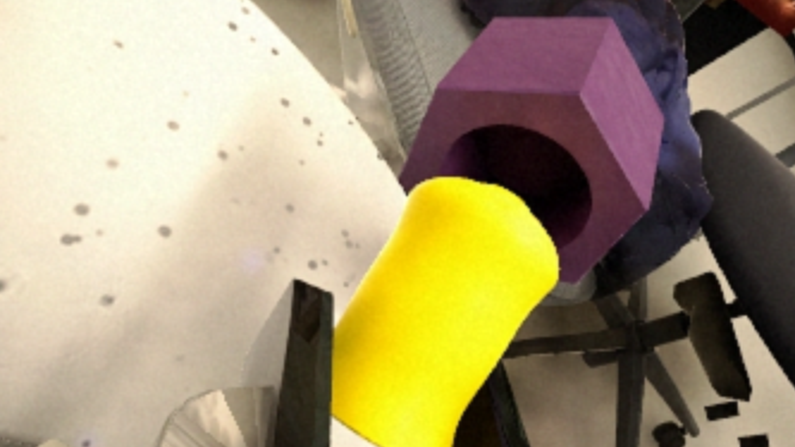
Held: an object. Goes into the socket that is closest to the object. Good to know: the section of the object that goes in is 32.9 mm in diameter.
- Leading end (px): [508, 196]
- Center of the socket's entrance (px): [512, 195]
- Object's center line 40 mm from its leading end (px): [396, 372]
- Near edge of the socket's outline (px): [541, 133]
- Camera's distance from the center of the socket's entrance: 12.2 cm
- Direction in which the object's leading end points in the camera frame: [0.53, -0.82, 0.19]
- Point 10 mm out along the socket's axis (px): [499, 222]
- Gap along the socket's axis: 10.9 mm
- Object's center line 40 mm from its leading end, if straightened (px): [432, 354]
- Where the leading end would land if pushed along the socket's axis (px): [523, 166]
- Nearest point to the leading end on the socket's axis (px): [497, 225]
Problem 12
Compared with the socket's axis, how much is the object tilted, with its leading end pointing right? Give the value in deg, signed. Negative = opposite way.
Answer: 6.6
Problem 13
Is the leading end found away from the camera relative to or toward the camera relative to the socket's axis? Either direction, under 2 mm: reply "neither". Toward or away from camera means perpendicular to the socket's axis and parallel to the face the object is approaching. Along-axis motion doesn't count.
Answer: Toward
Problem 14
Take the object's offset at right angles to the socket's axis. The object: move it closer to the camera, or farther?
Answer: Farther
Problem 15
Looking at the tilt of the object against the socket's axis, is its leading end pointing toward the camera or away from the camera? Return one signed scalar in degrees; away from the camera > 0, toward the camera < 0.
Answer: -32.7
